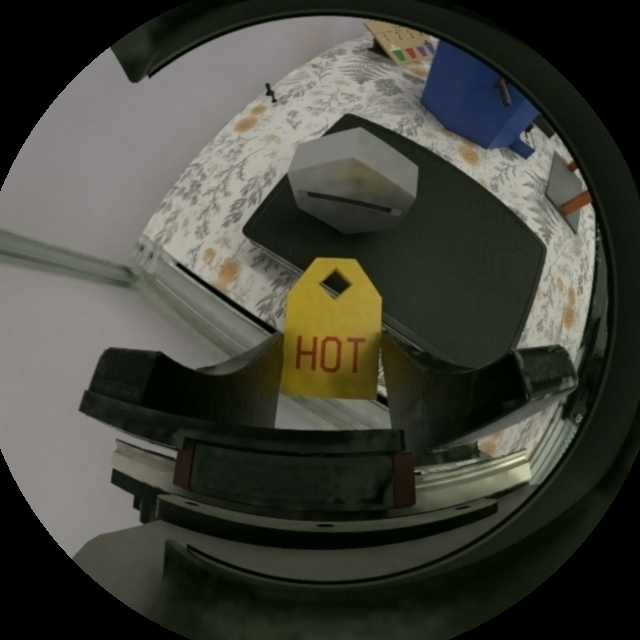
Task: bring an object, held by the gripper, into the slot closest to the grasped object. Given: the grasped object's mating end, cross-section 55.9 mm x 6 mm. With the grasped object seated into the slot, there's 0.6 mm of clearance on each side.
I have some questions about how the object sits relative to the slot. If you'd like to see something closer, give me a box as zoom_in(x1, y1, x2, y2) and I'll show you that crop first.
zoom_in(210, 150, 530, 470)
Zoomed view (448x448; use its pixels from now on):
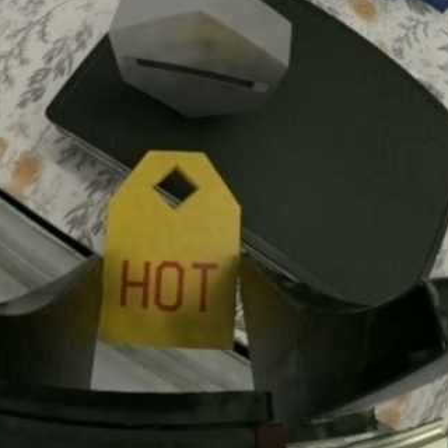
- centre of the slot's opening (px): (194, 71)
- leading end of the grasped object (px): (176, 153)
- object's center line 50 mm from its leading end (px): (171, 255)
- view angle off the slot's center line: 59 deg
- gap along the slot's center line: 36.5 mm
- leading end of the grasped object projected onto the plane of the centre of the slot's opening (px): (191, 89)
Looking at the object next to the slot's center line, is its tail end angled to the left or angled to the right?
right
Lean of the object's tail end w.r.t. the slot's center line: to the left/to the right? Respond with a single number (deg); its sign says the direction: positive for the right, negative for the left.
10
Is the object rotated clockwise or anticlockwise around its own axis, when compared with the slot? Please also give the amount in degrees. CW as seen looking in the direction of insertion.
anticlockwise, 2 deg
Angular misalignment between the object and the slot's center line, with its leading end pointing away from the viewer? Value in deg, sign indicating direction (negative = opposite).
5
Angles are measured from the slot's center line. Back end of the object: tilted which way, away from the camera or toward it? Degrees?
Toward the camera, 5°
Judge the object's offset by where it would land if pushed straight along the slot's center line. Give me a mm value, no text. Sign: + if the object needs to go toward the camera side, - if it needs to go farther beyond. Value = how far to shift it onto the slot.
18.9
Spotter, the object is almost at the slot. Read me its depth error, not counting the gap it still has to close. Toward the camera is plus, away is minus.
-18.9 mm
